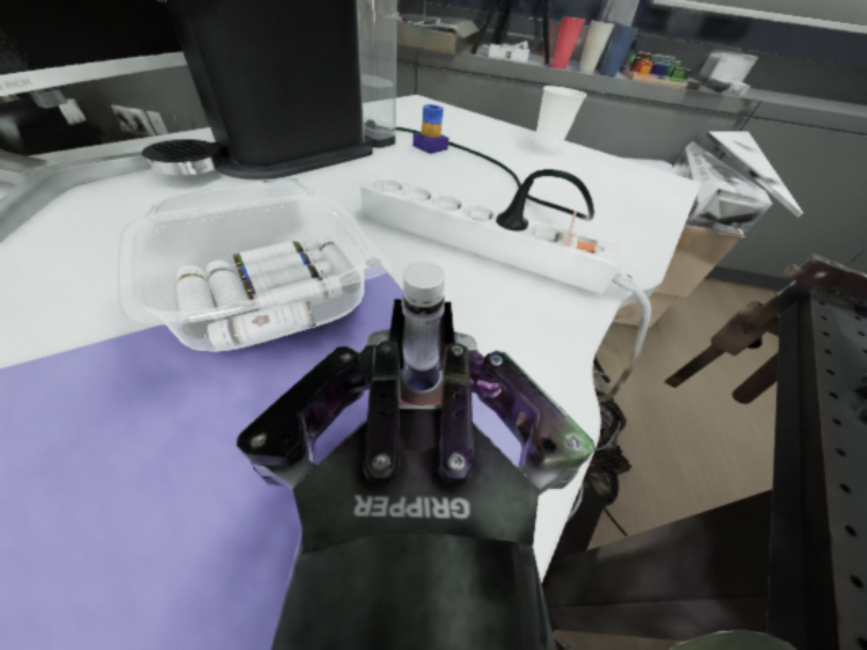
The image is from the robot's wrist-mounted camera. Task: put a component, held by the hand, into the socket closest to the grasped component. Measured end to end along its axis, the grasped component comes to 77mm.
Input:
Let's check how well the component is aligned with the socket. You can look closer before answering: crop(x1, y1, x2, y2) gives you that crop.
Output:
crop(280, 240, 470, 430)
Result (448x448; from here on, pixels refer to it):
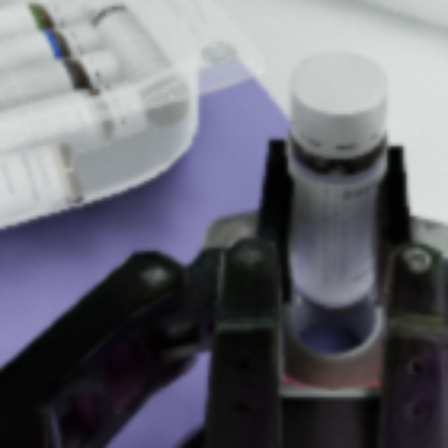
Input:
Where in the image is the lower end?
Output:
(333, 280)
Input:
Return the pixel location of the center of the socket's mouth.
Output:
(334, 316)
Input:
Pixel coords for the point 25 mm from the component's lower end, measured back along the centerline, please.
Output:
(335, 228)
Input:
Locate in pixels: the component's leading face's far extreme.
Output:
(338, 248)
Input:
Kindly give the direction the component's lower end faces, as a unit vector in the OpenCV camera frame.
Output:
[-0.04, 0.64, 0.76]
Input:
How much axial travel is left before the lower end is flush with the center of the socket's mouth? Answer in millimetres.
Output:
19.0 mm
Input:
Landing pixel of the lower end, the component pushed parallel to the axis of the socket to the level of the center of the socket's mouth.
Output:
(329, 316)
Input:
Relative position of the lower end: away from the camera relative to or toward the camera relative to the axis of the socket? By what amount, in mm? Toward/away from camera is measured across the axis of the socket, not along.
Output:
0.5 mm toward
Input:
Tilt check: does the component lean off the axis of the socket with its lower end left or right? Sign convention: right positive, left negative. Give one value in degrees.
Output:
3
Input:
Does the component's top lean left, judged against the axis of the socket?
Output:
Yes
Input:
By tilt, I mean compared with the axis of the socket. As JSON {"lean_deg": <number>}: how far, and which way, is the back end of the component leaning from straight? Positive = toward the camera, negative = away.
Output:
{"lean_deg": 3}
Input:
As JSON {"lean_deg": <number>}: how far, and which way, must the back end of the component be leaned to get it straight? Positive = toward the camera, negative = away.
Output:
{"lean_deg": -3}
